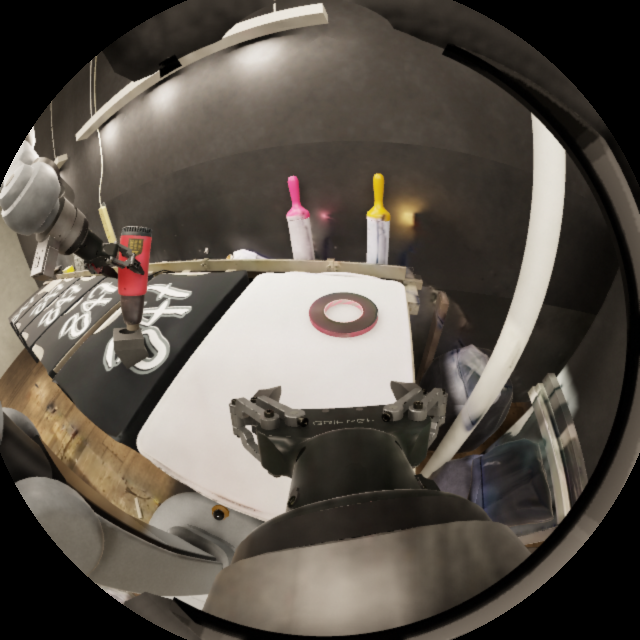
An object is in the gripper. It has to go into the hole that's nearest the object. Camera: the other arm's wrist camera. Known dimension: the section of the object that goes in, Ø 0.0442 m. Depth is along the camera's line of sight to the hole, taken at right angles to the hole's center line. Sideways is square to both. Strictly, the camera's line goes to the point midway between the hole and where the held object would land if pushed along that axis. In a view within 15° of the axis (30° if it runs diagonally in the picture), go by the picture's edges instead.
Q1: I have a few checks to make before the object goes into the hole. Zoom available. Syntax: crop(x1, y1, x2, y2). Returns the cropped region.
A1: crop(80, 250, 180, 350)
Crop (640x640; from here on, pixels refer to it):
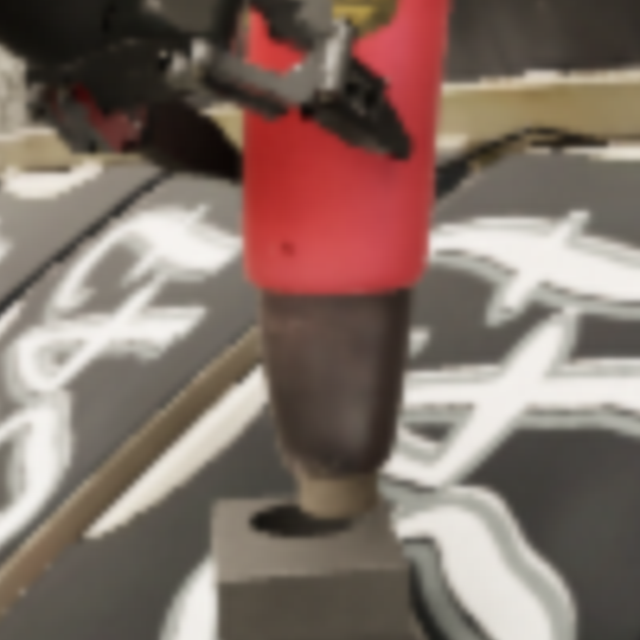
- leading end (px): (340, 504)
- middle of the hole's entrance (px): (307, 518)
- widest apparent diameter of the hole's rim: 117 px
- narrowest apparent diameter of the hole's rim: 35 px
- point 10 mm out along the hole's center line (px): (306, 491)
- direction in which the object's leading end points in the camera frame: [-0.15, 0.97, 0.20]
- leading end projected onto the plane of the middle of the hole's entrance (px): (340, 515)
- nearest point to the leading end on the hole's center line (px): (307, 508)
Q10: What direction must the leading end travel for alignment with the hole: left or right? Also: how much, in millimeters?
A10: Hard to tell from this view: somewhere between 17.0 mm left and 6.0 mm left. I'd look again from closer, or from another side.
